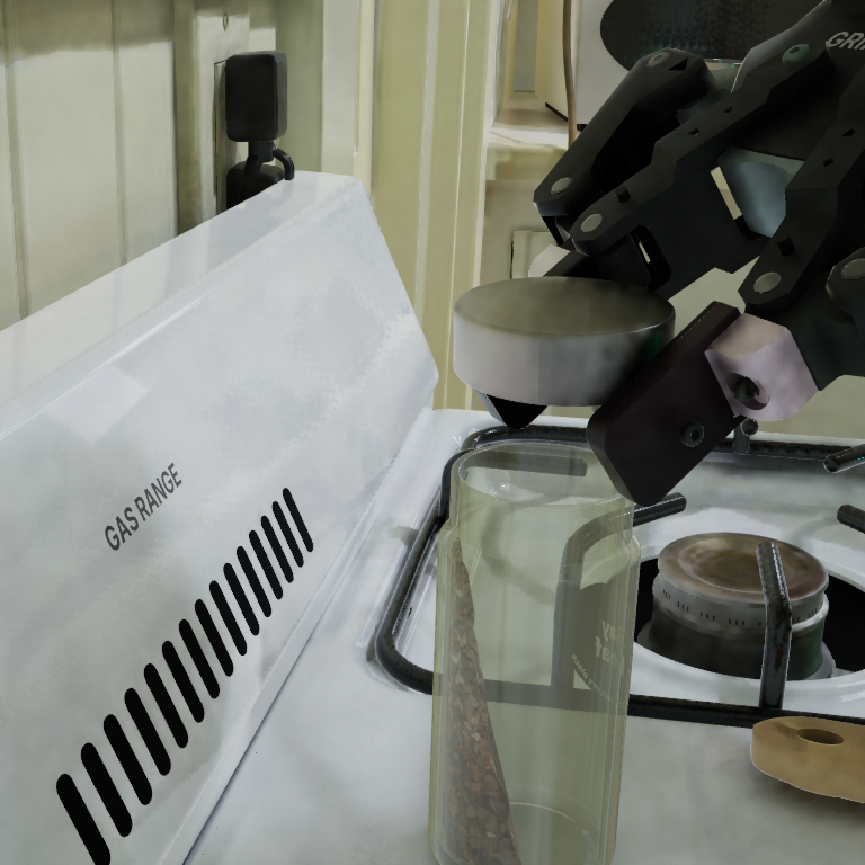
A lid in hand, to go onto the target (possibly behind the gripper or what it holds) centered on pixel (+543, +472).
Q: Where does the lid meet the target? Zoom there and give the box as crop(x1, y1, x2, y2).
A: crop(360, 220, 770, 630)
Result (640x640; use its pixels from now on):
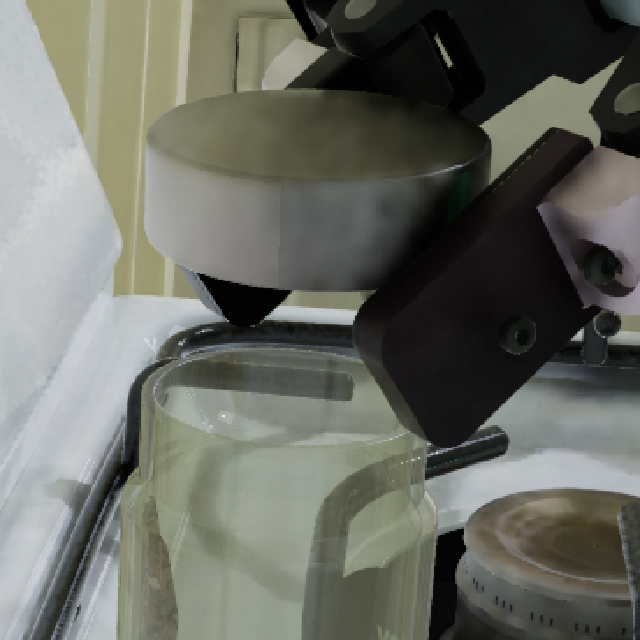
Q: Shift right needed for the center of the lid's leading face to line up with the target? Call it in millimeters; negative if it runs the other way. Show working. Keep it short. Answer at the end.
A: Leading end at [313, 235], target at [285, 394]
Gap along the axis ≈ 21.3 mm
Pushed straight on, it lands at [305, 390]
Its miss has a component of 19.4 px right
Scale that way ≈ 7.61 px/mm
Offset = 19.4 / 7.61 = 2.5 mm
Final answer: -2.5
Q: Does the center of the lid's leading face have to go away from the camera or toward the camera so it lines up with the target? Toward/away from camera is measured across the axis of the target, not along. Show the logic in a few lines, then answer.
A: Leading end at [313, 235], target at [285, 394]
Gap along the axis ≈ 21.3 mm
Pushed straight on, it lands at [305, 390]
Its miss has a component of 4.7 px away from the camera
Scale that way ≈ 2.67 px/mm
Offset = 4.7 / 2.67 = 1.8 mm
Final answer: Toward
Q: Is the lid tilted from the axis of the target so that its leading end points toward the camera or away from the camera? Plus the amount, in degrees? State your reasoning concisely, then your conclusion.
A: If it were straight, the lid would be seen about 74° from end-on
It's seen about 71° from end-on
Its rear end leans 74 - 71 = 3° toward the camera, so its leading end points away from the camera
Final answer: Away, 3°
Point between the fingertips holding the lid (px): [275, 338]
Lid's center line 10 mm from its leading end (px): [316, 161]
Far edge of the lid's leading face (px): [315, 185]
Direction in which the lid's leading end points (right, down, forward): [0.00, 0.93, 0.36]
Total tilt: 2°
